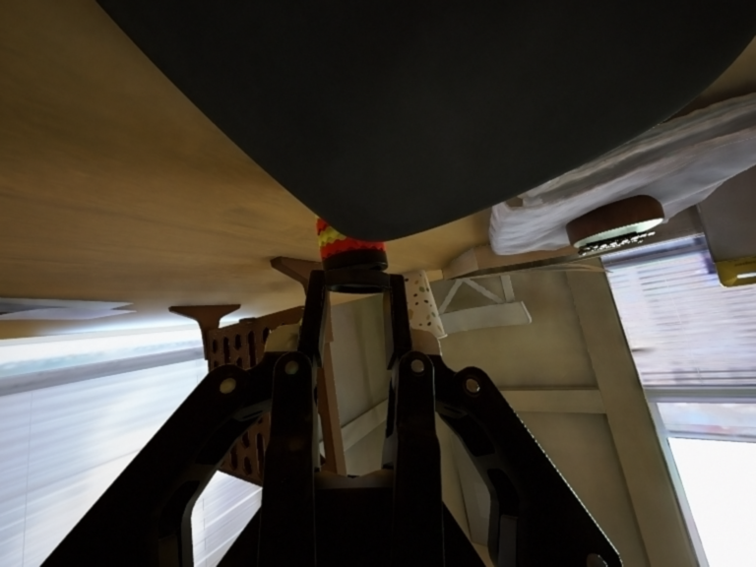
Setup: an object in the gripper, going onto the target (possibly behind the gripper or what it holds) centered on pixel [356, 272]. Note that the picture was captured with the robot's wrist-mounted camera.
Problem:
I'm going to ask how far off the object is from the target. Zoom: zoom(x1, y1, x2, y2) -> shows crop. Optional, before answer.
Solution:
zoom(300, 200, 430, 330)
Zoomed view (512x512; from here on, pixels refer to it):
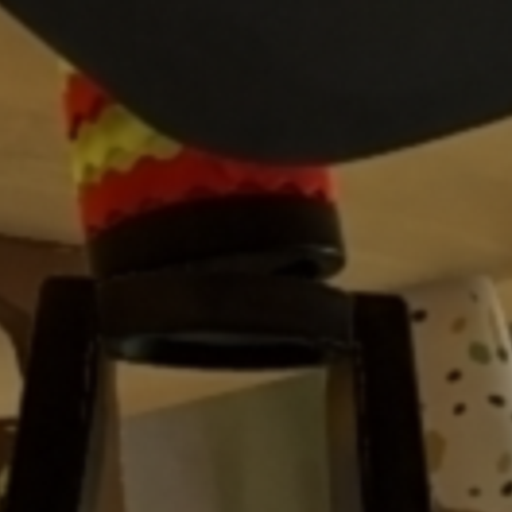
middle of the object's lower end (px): x=224, y=299
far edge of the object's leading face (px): x=228, y=323
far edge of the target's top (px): x=224, y=309
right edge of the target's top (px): x=348, y=266
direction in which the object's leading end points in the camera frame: [0.02, -0.98, 0.17]
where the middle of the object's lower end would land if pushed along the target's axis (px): x=220, y=271
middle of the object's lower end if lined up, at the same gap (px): x=225, y=311
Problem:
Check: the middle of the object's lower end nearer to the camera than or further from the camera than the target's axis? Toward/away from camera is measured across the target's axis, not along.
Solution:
nearer
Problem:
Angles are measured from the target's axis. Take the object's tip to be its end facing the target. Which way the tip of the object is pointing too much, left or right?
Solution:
It points too much to the right.
